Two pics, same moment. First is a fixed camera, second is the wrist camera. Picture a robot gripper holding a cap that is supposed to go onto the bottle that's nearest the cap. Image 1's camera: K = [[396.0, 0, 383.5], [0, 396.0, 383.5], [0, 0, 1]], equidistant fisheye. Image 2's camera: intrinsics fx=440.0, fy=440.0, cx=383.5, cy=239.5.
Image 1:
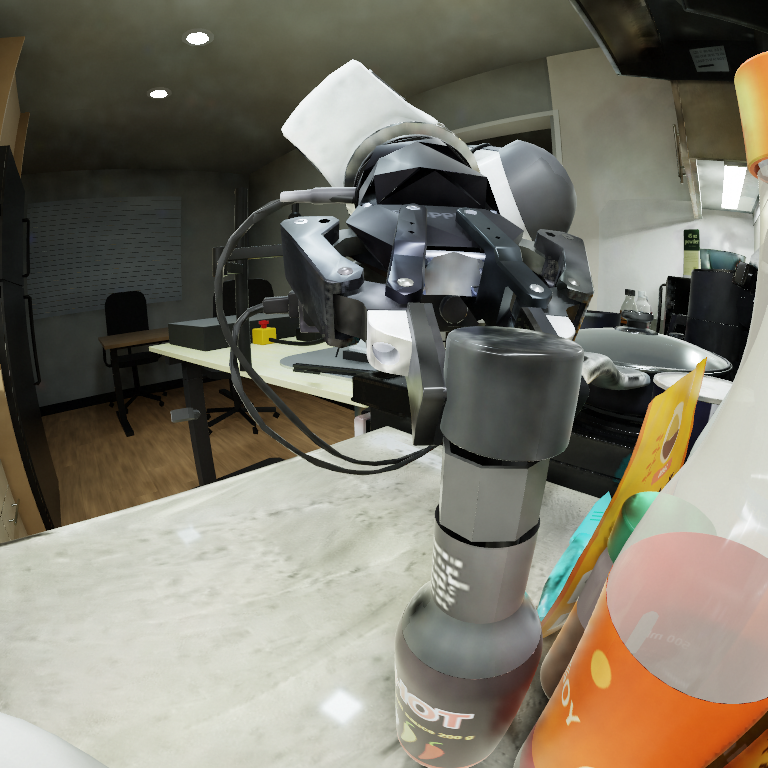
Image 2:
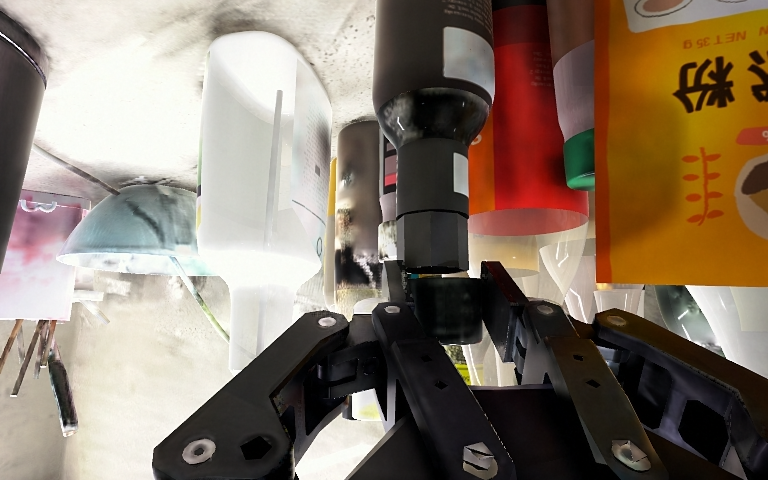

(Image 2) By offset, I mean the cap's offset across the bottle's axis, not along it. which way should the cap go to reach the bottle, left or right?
left

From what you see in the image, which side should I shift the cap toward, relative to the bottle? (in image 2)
The left

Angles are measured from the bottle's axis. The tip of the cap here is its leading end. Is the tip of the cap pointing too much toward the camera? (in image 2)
Yes

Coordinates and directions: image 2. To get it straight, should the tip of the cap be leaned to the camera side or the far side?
Lean it 4° to the far side.
